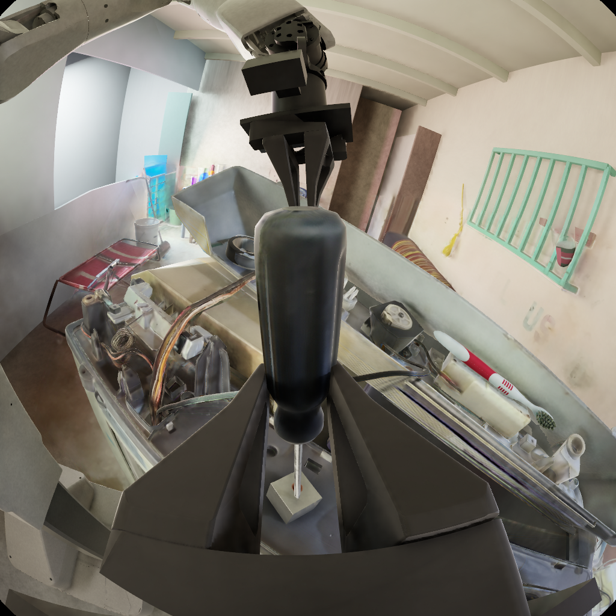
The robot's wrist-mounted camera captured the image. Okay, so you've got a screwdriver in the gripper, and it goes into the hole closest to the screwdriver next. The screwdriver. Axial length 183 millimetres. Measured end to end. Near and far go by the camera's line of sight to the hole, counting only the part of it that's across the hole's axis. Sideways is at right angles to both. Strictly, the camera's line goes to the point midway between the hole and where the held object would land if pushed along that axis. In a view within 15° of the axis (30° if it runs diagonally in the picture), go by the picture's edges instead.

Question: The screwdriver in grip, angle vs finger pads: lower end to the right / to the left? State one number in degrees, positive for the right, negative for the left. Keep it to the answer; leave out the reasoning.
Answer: +1
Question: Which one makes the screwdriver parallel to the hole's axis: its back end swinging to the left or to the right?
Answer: right
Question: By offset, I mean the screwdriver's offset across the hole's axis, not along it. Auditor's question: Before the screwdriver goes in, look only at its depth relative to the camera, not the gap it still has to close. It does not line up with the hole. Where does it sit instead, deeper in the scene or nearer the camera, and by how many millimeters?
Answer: Nearer the camera, 8.2 mm
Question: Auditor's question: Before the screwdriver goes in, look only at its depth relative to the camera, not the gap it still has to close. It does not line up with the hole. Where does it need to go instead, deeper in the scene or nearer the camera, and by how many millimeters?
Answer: Deeper in the scene, 8.2 mm
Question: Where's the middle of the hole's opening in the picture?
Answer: (297, 487)
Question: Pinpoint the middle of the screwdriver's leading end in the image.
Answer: (297, 498)
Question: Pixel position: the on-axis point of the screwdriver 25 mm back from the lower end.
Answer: (297, 483)
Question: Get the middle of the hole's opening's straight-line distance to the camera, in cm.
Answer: 21.8 cm
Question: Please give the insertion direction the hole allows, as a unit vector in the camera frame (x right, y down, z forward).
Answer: [-0.24, 0.83, 0.50]
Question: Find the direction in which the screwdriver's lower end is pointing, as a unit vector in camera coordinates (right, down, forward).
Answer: [-0.02, 0.86, 0.50]
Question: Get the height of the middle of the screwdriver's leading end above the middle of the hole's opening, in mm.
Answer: 0.7
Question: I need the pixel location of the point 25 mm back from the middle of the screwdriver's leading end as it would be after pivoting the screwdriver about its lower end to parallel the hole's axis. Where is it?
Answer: (305, 484)
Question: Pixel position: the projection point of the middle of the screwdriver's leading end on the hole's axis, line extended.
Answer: (297, 487)
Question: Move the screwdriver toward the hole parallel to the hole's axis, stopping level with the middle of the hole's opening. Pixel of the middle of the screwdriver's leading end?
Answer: (297, 498)
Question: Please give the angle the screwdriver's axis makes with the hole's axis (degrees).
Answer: 12
